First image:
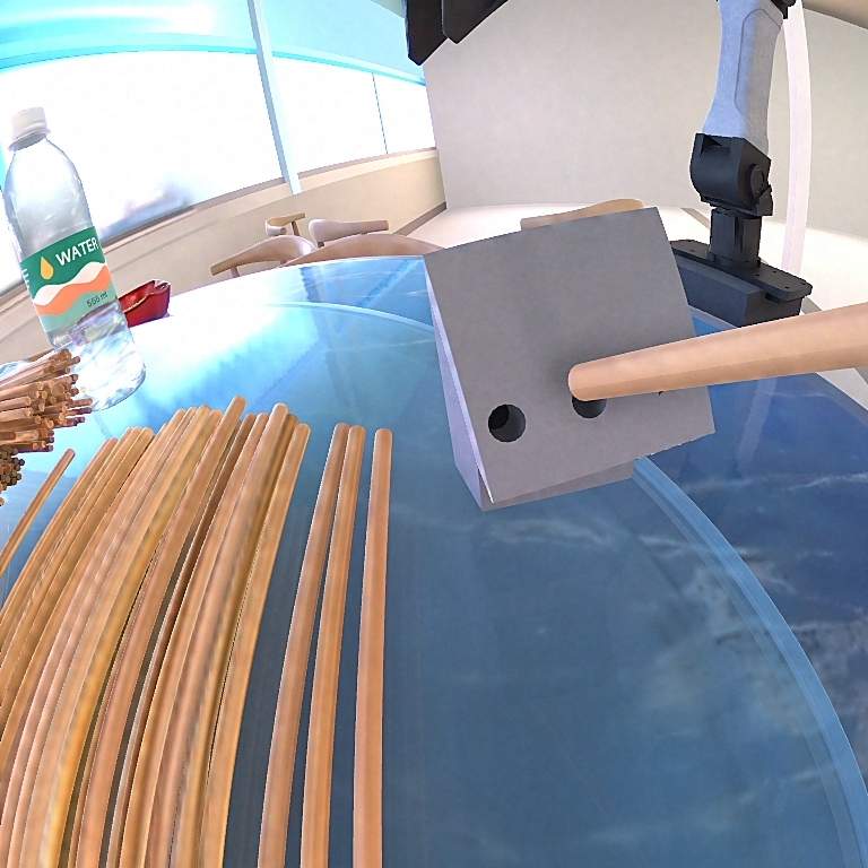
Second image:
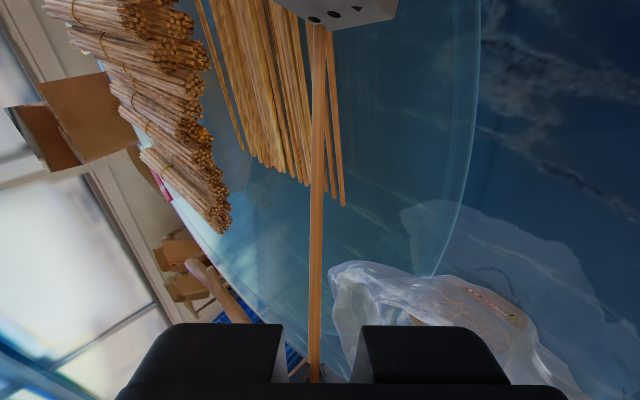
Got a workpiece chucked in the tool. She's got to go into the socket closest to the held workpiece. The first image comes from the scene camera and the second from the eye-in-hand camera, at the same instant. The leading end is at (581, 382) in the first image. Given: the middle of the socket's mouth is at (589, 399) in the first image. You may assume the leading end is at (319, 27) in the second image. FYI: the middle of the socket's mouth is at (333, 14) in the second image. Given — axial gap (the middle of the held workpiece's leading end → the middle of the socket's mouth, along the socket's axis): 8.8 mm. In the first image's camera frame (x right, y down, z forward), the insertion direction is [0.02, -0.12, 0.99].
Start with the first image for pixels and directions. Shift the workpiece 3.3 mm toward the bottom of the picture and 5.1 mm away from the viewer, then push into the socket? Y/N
No. Swing the workpiece's back end 9° toward the bottom of the picture and 20° toward the viewer, pivoting on its leading end. Then make that move, and slide it straight in.
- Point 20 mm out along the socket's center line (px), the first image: (626, 405)
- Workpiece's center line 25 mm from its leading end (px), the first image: (681, 364)
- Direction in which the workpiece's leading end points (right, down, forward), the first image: [-0.34, 0.02, 0.94]
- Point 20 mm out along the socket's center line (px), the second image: (325, 51)
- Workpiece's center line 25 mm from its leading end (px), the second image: (319, 69)
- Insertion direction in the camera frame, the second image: [0.24, -0.96, -0.17]
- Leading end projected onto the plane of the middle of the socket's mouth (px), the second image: (323, 11)
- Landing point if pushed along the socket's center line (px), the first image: (568, 382)
